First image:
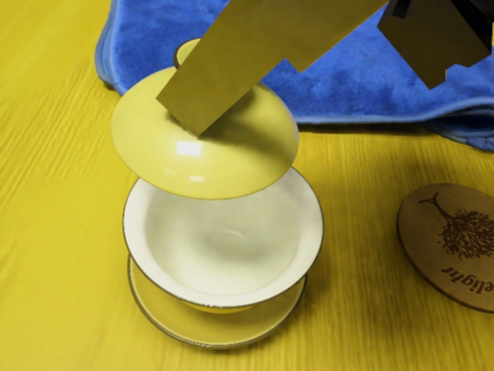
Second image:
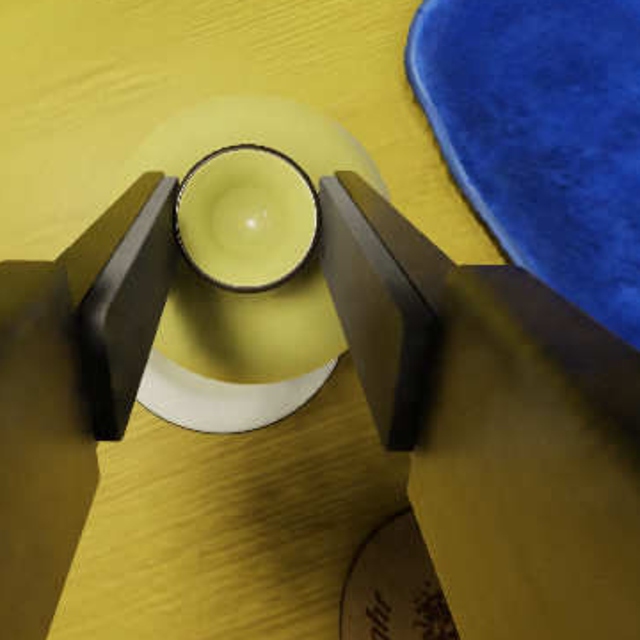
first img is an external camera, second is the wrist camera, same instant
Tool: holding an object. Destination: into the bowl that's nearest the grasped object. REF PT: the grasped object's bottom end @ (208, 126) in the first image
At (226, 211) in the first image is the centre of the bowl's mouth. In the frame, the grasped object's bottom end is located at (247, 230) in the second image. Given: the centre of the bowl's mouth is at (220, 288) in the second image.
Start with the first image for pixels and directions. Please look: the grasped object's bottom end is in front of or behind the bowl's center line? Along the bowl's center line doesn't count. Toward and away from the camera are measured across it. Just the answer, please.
behind

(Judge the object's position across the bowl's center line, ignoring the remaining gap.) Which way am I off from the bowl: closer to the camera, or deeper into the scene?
Deeper into the scene.

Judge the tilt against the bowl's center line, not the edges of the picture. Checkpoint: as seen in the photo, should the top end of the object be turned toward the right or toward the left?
left

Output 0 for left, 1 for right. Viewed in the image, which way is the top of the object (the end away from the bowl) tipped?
1
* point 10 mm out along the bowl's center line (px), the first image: (227, 198)
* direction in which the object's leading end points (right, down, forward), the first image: [-0.15, 0.63, 0.77]
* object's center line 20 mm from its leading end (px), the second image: (246, 222)
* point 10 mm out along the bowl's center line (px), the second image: (217, 288)
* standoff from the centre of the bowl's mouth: 36.7 mm
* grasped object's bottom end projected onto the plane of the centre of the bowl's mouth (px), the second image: (249, 244)
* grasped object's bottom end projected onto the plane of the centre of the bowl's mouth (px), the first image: (206, 184)
